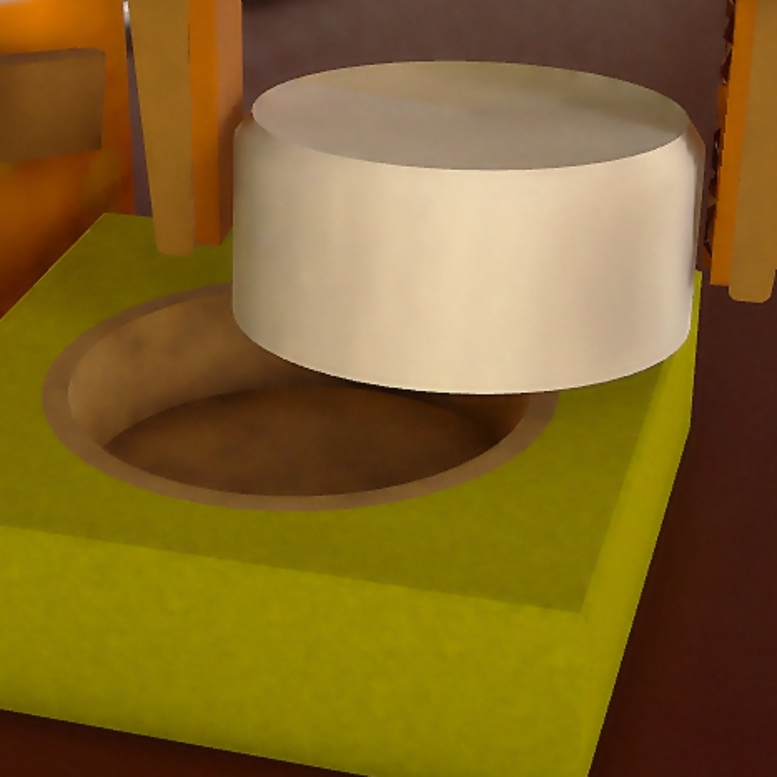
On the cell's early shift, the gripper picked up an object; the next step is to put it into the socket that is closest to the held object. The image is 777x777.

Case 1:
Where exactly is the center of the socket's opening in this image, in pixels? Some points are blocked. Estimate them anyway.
(297,381)

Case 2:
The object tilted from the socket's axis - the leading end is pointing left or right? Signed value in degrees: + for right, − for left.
-1.7

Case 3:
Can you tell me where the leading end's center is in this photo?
(458,310)

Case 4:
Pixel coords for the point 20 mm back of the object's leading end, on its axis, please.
(466,139)

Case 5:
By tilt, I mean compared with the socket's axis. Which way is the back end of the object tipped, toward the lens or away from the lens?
Away from the lens

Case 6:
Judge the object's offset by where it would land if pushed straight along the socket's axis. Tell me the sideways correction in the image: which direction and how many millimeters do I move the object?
Left, 18.2 mm

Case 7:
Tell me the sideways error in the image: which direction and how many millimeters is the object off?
Right, 18.2 mm

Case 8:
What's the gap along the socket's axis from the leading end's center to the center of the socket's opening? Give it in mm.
7.0 mm

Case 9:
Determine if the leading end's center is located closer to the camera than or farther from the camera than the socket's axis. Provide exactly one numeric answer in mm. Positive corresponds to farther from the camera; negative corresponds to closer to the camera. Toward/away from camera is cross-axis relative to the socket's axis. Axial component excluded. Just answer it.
4.2

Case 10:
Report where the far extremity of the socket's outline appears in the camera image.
(305,286)
